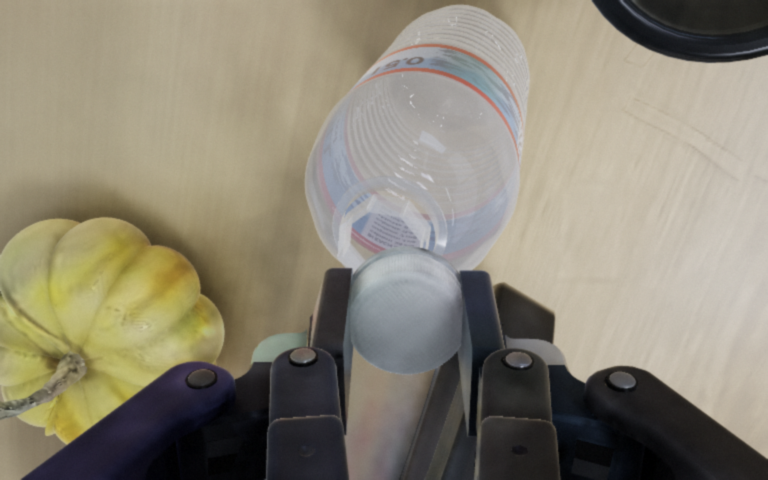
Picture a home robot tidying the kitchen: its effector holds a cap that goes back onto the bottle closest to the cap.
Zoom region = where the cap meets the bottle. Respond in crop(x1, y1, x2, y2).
crop(280, 140, 520, 380)
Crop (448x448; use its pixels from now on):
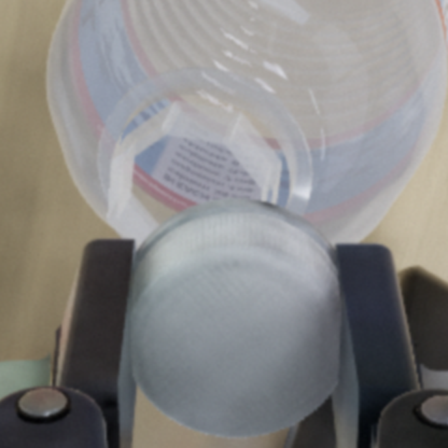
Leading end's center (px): x=235, y=298
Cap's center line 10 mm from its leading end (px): x=237, y=337
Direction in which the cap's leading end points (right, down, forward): [0.01, -0.42, 0.91]
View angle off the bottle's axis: 28°
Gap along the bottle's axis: 10.2 mm
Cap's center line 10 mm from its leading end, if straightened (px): x=222, y=337
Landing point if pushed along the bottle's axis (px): x=248, y=261
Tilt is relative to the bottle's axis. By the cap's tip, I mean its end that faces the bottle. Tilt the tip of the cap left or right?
Right
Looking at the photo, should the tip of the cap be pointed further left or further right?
It should be pointed further right.
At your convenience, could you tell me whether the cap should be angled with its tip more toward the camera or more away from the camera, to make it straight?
Toward
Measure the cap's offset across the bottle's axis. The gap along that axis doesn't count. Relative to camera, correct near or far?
Near
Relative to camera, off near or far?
Far
